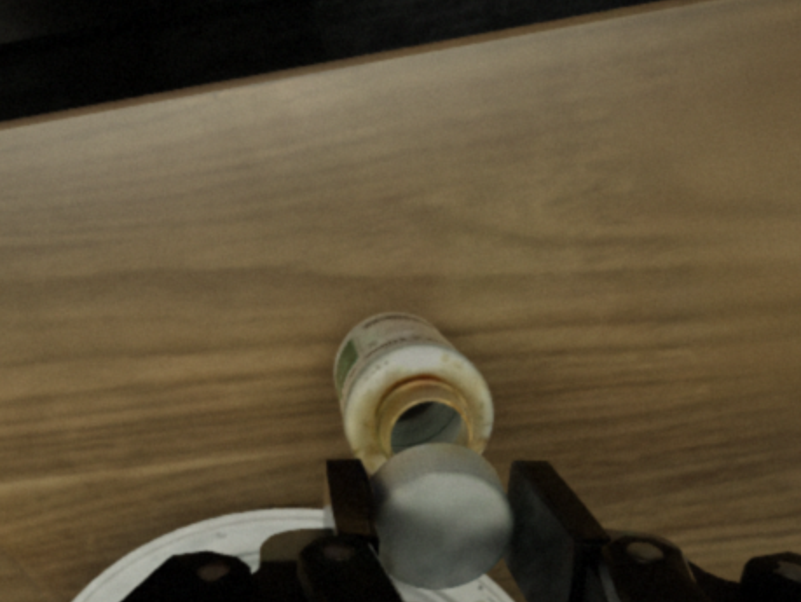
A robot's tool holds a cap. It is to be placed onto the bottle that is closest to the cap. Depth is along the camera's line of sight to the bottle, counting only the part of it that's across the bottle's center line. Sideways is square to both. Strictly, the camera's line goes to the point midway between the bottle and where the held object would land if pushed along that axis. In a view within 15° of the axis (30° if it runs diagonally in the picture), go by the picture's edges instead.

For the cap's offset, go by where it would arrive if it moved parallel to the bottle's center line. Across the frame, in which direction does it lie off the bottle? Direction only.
left
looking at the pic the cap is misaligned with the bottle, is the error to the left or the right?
to the left
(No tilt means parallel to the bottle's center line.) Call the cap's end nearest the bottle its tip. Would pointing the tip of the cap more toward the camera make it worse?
Yes
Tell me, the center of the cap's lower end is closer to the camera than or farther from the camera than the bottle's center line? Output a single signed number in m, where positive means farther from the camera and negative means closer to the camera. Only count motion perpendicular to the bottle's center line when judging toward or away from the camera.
-0.005
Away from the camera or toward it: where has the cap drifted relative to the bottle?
Toward it
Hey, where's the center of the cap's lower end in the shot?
(431, 503)
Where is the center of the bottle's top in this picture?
(429, 439)
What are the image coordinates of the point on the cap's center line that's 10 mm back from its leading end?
(441, 530)
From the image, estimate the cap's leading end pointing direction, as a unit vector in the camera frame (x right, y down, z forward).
[-0.02, -0.48, 0.87]
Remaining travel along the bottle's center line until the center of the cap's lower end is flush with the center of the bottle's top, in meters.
0.054 m
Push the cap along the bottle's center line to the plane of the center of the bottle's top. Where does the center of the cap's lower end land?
(400, 432)
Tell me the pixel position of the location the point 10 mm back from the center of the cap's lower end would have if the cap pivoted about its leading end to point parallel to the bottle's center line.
(439, 521)
